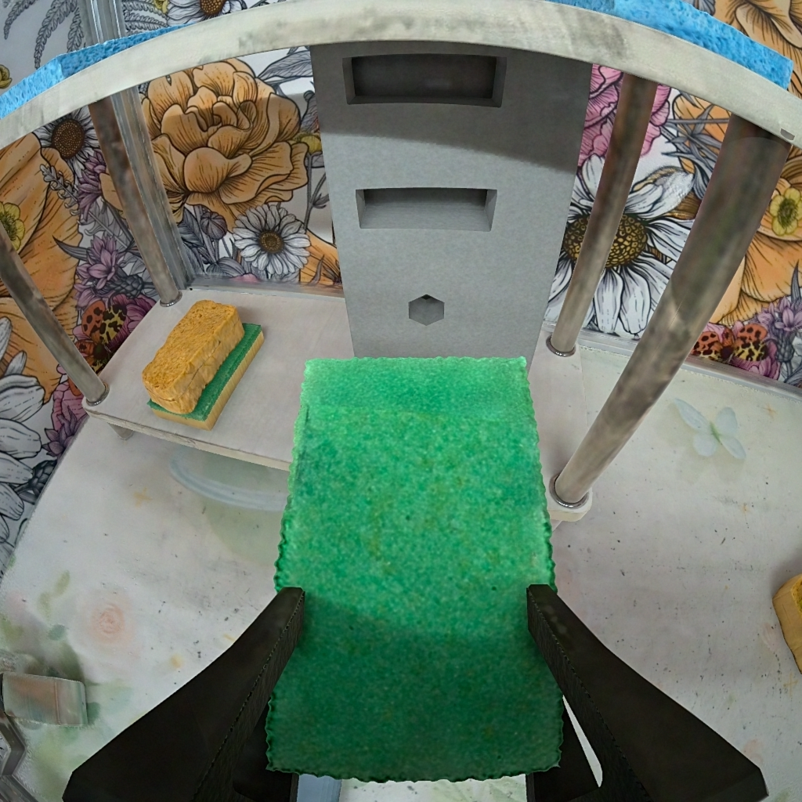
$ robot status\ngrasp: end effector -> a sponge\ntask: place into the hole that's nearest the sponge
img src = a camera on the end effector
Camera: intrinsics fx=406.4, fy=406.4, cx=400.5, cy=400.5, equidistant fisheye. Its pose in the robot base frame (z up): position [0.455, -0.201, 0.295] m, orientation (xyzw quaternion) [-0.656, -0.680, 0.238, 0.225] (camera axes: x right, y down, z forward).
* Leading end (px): (415, 375)
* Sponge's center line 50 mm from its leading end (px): (414, 527)
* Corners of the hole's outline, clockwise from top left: (354, 189), (497, 189), (493, 231), (359, 231)
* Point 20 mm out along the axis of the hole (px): (427, 226)
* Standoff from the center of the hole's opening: 108.3 mm
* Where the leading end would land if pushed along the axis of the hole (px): (417, 223)
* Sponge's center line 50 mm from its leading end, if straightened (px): (411, 521)
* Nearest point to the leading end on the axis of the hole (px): (429, 357)
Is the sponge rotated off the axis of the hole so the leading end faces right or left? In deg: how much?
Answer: Left, 1°
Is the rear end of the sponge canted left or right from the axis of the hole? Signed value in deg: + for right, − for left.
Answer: 1
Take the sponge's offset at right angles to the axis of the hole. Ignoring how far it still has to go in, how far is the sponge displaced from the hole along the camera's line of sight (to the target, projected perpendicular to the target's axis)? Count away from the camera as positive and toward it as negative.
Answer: +8.4 mm
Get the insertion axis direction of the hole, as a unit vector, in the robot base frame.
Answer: [-1.00, 0.00, 0.00]
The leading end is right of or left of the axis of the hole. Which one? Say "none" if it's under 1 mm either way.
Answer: Left
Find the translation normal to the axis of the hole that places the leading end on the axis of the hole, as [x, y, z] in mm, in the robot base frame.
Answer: [0.0, 4.4, 8.5]
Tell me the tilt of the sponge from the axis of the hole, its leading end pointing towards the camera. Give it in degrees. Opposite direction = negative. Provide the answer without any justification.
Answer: 6
